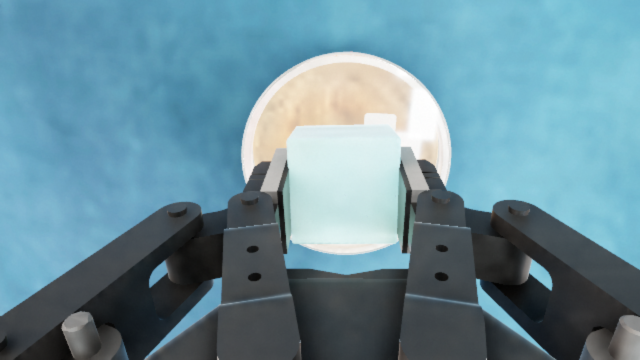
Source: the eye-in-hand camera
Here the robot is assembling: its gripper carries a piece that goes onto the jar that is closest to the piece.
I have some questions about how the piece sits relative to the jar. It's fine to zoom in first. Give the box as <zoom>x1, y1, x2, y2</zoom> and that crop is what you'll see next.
<zoom>210, 20, 550, 360</zoom>
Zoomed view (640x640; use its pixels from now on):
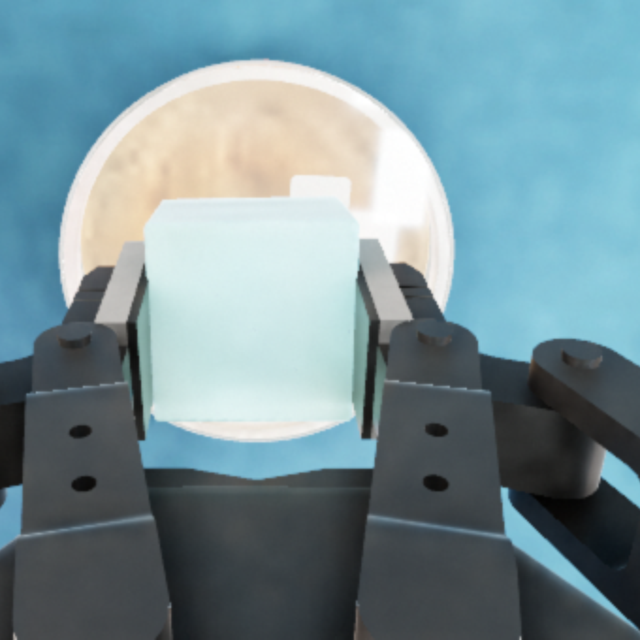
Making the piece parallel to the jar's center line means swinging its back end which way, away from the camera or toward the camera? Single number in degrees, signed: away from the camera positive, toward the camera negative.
3.6
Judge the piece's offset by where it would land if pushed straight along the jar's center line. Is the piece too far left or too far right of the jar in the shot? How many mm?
Left, 0.9 mm
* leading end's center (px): (250, 283)
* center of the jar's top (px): (254, 267)
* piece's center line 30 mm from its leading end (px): (252, 324)
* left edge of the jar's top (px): (59, 272)
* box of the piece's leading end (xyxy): [161, 195, 338, 366]
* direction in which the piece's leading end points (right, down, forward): [0.04, -0.26, 0.97]
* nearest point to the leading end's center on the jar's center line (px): (254, 283)
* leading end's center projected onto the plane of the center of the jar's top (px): (250, 268)
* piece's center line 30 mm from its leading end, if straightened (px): (251, 334)
